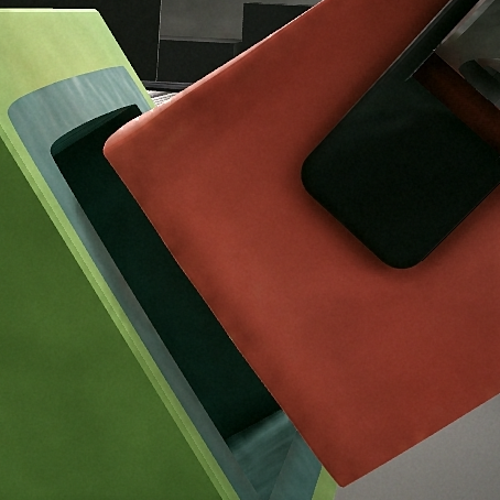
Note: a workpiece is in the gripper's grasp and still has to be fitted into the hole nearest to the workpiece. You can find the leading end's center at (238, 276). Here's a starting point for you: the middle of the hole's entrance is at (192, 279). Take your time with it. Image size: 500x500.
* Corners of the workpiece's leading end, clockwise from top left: (84, 134), (159, 108), (354, 384), (341, 496)
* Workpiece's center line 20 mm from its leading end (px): (336, 210)
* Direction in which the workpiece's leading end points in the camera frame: [-0.79, 0.56, 0.24]
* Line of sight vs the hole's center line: 74°
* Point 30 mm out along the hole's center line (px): (342, 192)
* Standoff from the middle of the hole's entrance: 7.7 mm
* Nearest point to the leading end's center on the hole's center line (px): (230, 257)
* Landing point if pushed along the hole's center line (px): (200, 298)

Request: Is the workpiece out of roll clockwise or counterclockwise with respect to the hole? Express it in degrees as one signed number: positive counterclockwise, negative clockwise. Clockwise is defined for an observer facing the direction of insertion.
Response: +1

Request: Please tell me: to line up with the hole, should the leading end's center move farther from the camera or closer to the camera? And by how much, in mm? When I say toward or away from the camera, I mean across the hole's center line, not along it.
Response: 1.8 mm farther

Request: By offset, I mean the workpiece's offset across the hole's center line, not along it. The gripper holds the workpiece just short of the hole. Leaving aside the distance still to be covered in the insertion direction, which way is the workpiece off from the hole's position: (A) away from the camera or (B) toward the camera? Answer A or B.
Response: B

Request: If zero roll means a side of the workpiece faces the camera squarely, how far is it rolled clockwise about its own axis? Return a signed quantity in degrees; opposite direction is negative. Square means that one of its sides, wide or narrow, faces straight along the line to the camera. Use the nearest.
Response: -5

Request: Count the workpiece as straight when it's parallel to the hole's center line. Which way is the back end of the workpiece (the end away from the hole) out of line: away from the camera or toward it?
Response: Away from the camera

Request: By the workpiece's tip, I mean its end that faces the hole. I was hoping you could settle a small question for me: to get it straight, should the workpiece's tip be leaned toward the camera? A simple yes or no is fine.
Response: No

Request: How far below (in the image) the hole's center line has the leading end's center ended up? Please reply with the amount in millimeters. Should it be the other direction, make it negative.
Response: +3.5

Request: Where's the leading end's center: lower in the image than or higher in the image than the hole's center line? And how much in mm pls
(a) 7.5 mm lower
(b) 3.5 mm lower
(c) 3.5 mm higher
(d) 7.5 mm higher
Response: b

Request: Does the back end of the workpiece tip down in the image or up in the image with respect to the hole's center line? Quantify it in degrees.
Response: 4° up
